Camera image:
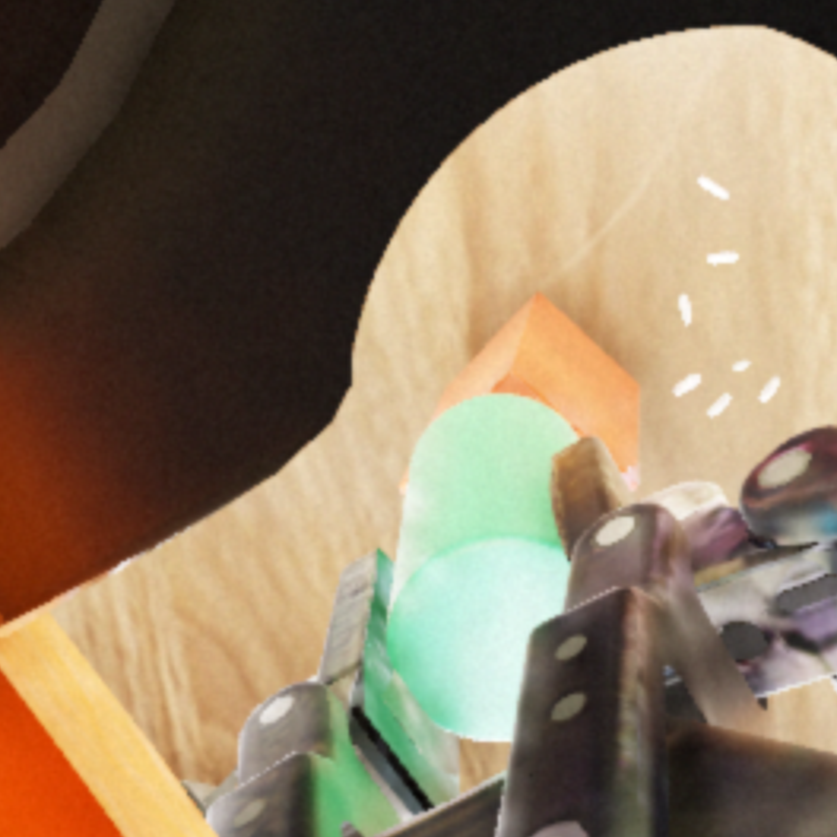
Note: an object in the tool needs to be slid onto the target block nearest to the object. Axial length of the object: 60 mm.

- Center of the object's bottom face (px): (498, 476)
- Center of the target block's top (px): (517, 487)
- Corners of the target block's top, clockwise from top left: (511, 368), (640, 486), (521, 600), (395, 489)
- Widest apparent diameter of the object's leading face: 178 px
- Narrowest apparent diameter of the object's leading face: 164 px
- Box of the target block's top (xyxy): [395, 368, 640, 600]
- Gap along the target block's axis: 3.9 mm
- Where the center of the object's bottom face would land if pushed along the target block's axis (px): (500, 468)
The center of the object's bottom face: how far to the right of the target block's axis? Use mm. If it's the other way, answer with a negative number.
-3.4
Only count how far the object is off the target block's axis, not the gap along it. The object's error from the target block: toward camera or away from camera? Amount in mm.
Toward camera, 2.6 mm.
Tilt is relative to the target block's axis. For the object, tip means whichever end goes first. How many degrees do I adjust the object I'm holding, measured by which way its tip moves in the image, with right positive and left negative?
7°
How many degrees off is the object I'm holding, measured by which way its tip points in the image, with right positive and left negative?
-7°
